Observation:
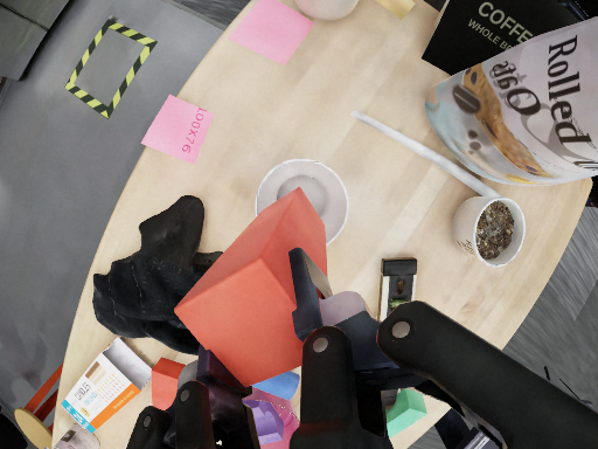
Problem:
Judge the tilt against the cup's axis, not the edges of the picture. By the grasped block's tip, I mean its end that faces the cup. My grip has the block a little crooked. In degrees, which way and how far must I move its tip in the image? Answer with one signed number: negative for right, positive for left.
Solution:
4°
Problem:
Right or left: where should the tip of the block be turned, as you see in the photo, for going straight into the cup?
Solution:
left
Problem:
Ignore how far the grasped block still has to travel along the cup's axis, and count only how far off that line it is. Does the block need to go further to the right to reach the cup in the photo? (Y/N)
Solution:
Y
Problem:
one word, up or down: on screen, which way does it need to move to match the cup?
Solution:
up
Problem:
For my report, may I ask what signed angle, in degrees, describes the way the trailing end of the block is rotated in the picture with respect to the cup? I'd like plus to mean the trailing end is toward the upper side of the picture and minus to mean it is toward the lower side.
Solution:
-7°
